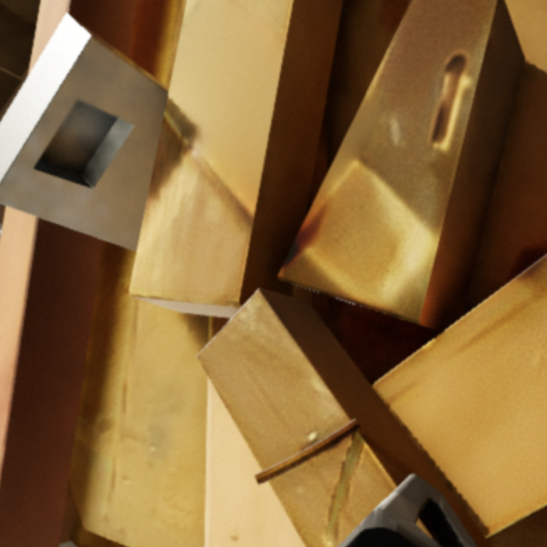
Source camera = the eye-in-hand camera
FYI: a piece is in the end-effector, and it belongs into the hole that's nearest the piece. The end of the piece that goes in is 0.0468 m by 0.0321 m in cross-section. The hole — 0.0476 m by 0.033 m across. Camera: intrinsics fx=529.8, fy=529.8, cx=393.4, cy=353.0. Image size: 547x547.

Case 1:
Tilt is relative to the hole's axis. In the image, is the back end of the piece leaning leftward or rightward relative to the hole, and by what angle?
Leftward, 8°
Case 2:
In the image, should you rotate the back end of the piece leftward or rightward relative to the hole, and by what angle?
Rightward, 8°
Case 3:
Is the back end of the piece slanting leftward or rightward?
It slants leftward.
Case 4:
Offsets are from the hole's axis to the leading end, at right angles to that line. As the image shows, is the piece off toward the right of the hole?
Yes
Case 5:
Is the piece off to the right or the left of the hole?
It's off to the right.
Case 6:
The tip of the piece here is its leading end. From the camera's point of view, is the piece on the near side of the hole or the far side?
The far side.
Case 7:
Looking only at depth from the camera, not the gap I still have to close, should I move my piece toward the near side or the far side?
Toward the near side.
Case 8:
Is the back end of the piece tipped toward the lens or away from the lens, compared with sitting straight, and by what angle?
Toward the lens, 2°
